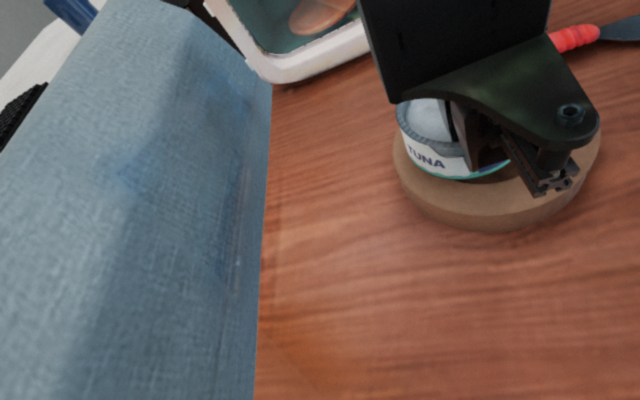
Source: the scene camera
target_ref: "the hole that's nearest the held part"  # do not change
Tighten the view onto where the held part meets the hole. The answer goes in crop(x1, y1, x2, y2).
crop(310, 0, 640, 330)
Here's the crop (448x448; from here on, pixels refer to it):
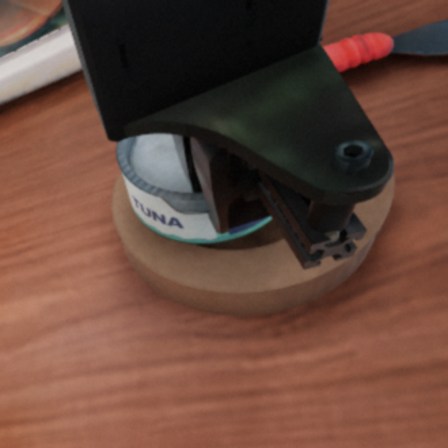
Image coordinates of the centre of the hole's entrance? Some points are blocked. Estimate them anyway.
[233, 182]
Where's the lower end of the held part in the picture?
[205, 183]
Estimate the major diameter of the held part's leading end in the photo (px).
165
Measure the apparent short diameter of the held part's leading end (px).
115
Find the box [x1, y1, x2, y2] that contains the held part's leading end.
[131, 128, 294, 245]
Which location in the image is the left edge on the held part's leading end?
[131, 191]
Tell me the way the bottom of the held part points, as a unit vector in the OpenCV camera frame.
[0.41, 0.47, 0.78]
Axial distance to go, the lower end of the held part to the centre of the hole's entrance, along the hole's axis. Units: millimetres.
2 mm
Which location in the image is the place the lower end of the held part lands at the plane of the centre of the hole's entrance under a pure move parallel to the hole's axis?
[206, 185]
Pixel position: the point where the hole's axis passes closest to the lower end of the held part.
[233, 179]
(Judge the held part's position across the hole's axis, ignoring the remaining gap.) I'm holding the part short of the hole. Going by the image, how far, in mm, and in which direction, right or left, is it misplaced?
11 mm, left
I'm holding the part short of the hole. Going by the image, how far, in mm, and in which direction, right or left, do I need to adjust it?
11 mm, right
